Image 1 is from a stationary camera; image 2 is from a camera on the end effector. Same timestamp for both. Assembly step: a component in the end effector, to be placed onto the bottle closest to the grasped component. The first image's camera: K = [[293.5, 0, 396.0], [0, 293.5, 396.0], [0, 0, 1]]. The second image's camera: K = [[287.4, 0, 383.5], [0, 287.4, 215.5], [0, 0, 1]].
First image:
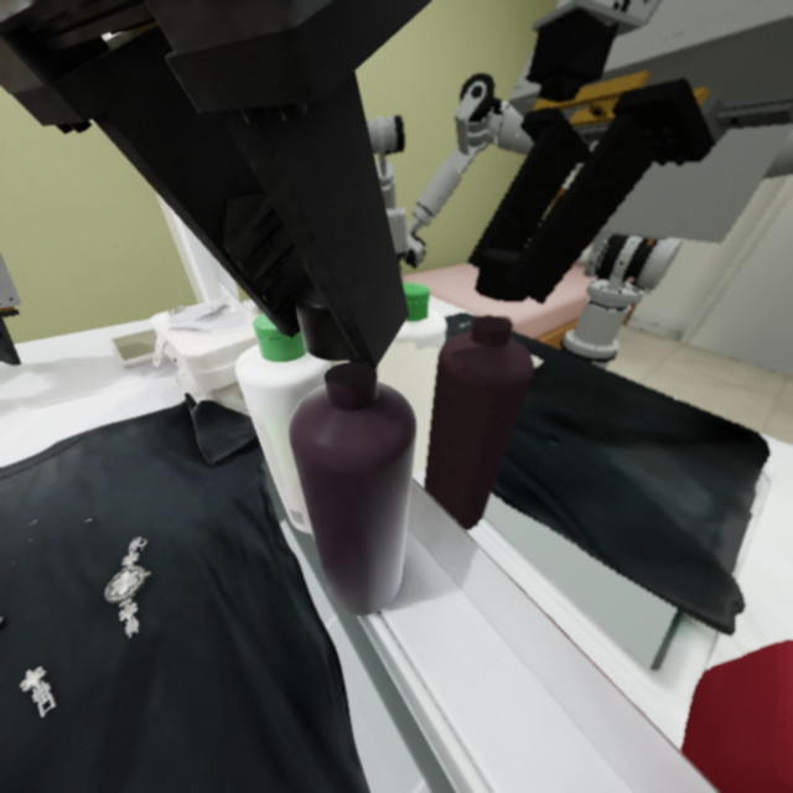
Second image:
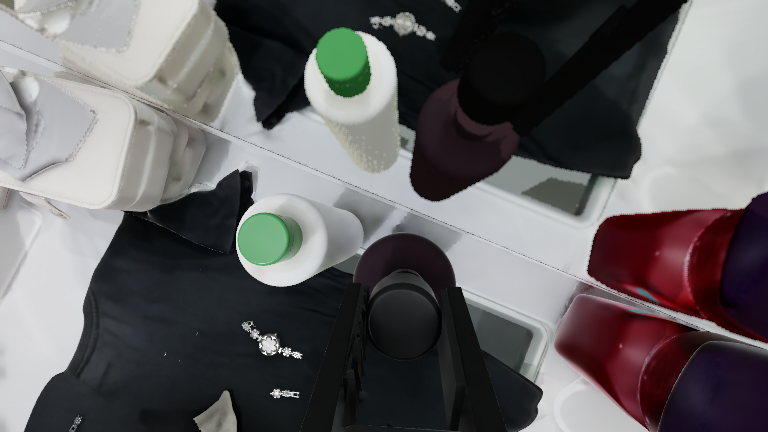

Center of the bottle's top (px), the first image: (351, 375)
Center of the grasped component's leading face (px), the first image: (343, 341)
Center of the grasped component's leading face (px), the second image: (402, 305)
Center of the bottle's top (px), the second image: (404, 294)
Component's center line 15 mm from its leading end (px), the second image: (402, 316)
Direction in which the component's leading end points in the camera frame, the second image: [0.05, -0.02, 1.00]
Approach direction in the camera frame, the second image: [0.05, 0.05, 1.00]
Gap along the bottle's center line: 18.9 mm
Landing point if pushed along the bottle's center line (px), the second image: (402, 297)
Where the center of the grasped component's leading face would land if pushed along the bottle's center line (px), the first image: (346, 376)

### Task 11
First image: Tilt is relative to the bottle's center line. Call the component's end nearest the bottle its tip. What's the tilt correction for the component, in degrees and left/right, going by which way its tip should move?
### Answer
2° left

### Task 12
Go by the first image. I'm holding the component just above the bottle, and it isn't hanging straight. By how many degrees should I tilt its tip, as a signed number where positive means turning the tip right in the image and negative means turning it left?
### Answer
-2°

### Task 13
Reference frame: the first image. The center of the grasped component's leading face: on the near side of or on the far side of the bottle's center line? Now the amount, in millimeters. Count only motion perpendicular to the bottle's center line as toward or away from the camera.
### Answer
0.2 mm to the near side

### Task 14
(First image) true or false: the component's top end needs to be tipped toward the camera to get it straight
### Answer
false

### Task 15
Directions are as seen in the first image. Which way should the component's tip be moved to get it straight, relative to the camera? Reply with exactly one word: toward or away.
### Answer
toward
